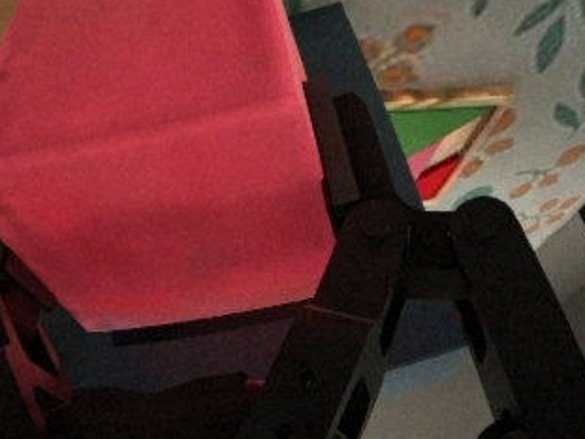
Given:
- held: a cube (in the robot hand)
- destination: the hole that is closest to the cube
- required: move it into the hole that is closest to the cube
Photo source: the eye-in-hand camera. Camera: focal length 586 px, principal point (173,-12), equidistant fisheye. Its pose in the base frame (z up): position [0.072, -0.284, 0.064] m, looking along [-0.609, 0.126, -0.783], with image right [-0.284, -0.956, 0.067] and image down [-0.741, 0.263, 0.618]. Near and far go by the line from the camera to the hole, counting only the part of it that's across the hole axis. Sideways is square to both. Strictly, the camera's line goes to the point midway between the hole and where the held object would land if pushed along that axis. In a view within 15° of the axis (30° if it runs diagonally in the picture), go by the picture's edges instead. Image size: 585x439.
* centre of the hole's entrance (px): (211,234)
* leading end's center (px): (214,211)
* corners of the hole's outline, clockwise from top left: (109,171), (295,127), (340,305), (112,347)
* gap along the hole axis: 30 mm
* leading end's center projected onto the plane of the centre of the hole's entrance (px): (234,252)
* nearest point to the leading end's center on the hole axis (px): (188,192)

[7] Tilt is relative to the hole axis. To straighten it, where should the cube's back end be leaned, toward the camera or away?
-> It should be leaned toward the camera.

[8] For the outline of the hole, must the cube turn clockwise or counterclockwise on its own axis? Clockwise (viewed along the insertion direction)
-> counterclockwise

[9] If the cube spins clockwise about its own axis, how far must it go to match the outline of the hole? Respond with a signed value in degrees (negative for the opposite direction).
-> -2

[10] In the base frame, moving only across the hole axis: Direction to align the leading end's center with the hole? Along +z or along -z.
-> -z

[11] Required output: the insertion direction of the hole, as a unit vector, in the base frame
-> [-1.00, 0.00, 0.00]

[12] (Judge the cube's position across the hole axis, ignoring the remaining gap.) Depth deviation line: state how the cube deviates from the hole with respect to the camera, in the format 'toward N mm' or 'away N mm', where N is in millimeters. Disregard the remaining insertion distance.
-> toward 11 mm

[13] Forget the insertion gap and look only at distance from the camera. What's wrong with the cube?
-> Too close to the camera.

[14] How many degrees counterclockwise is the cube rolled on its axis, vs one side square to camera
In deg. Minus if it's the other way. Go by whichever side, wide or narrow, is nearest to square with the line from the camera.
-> -17

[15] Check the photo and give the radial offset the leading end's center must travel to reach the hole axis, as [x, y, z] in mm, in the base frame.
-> [0.0, 7.1, -8.8]

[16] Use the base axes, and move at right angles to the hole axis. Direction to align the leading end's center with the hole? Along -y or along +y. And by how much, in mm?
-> +y, 7 mm
